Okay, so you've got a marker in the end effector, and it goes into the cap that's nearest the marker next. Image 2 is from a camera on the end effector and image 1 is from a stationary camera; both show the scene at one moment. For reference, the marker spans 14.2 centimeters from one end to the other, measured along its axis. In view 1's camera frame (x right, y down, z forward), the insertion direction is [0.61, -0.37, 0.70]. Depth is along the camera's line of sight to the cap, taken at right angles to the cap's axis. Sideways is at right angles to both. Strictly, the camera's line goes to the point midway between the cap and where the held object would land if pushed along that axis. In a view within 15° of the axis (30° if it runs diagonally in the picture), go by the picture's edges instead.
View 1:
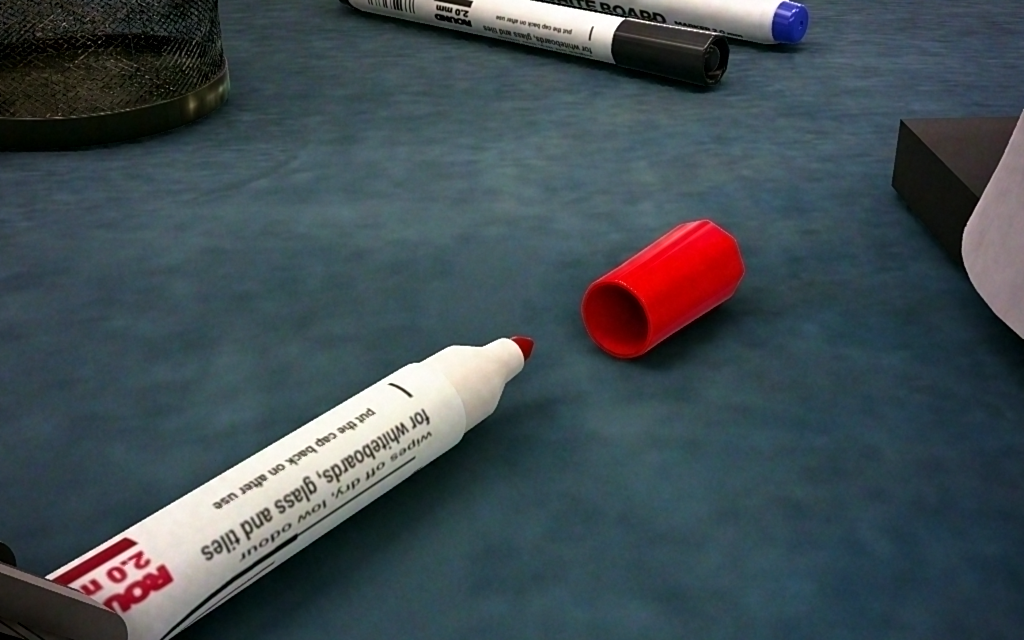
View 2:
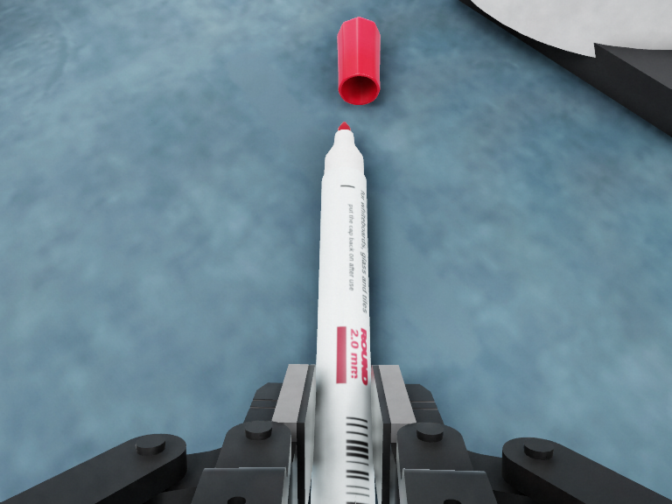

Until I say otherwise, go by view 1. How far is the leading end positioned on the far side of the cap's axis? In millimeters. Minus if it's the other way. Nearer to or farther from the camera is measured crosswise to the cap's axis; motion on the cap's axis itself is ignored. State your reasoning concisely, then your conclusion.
View 1: leading end at [530, 342], cap at [616, 319]
View 2: leading end at [344, 123], cap at [359, 90]
Let g be the gap along the axis, d the offset away from view 1's camera, and s the offset downward in view 1
s ≈ -4.8 mm
In view 1 it looks 14.3 mm out along the axis: 0.66 g + 0.75 d + 0.01 s = 14.3
In view 2 it looks -5.3 mm across the axis (right is positive): -0.76 d + 0.66 s = -5.3
Solving: g = 18.6 mm, d = 2.8 mm
Answer: 2.8

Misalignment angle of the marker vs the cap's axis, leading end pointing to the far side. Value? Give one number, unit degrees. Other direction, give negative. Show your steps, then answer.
Leading end at [530, 342]
50 mm back along its center line: [322, 474]
If it were straight, that would be at [320, 474]
The difference has a component of 1.3 px to the near side
At about 4.01 px/mm, that's 1.3 / 4.01 = 0.3 mm
Its rear end leans asin(0.3 / 50) = 0° that way
Answer: 0
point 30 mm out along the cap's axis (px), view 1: [513, 387]
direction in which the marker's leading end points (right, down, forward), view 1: [0.60, -0.36, 0.71]
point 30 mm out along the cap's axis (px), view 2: [359, 151]
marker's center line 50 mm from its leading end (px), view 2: [343, 241]
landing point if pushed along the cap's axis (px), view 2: [344, 86]
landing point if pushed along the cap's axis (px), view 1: [591, 303]

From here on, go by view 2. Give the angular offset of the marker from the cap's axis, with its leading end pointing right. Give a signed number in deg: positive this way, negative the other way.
0

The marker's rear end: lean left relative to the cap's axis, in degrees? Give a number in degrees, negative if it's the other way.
0
